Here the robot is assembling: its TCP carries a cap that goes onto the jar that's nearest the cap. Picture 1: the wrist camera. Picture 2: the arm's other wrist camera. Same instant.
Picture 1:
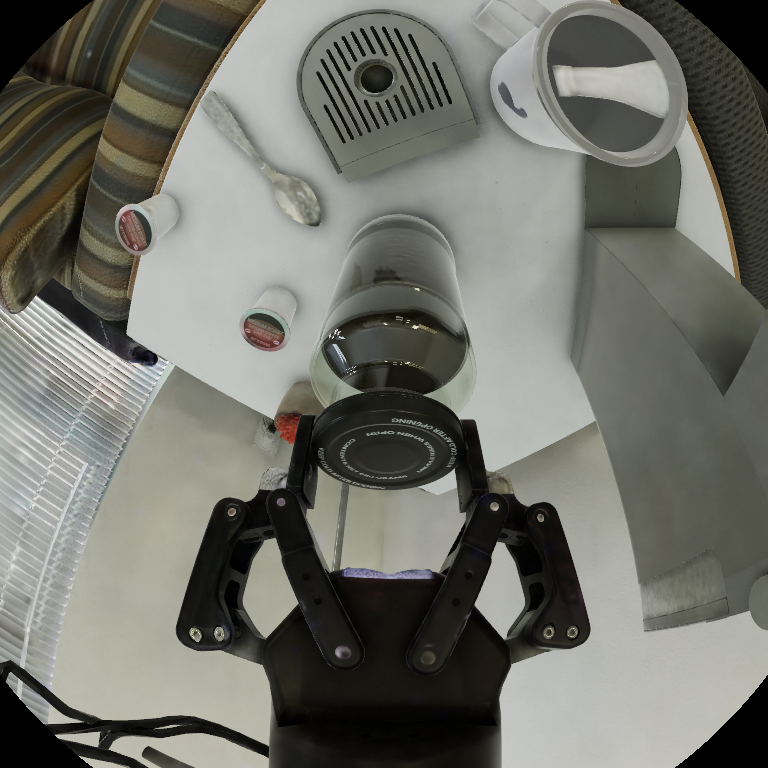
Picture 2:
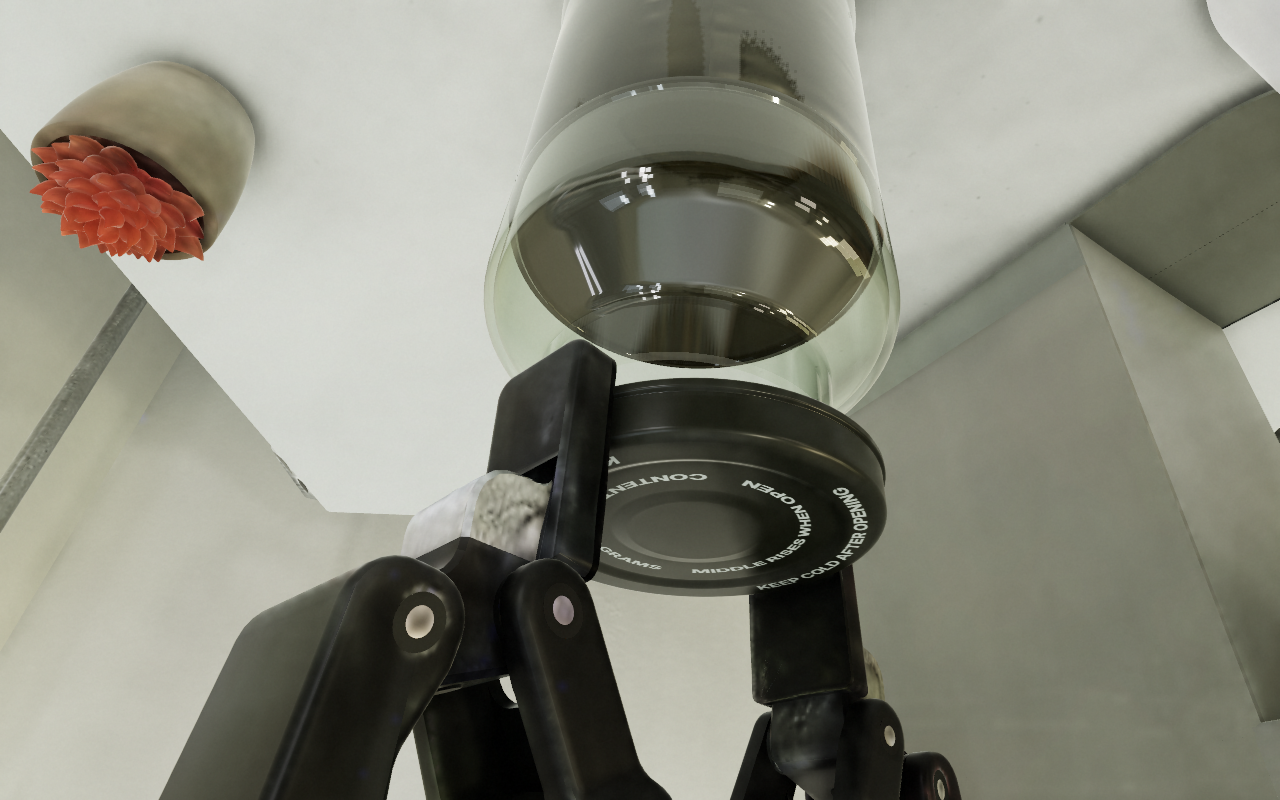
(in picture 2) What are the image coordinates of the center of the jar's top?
(678, 452)
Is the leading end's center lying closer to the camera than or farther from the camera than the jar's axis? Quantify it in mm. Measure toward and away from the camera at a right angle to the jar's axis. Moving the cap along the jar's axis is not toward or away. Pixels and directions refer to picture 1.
Closer, 4.9 mm
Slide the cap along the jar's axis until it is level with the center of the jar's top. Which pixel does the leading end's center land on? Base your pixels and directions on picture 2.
(696, 443)
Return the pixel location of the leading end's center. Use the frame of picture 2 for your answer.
(694, 484)
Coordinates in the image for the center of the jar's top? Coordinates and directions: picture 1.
(389, 430)
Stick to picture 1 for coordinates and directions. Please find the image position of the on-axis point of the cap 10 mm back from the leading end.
(387, 459)
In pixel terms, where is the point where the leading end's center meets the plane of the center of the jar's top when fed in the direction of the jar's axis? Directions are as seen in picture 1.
(388, 423)
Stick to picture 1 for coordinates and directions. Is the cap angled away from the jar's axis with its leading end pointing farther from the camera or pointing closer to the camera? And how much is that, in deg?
0°
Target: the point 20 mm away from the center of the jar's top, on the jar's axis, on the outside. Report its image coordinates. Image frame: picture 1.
(386, 466)
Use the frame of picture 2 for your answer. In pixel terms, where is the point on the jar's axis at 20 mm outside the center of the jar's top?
(672, 544)
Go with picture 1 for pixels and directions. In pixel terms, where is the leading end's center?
(387, 440)
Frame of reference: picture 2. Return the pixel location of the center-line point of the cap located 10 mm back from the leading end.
(694, 533)
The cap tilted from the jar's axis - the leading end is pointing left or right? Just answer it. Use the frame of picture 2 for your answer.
Left
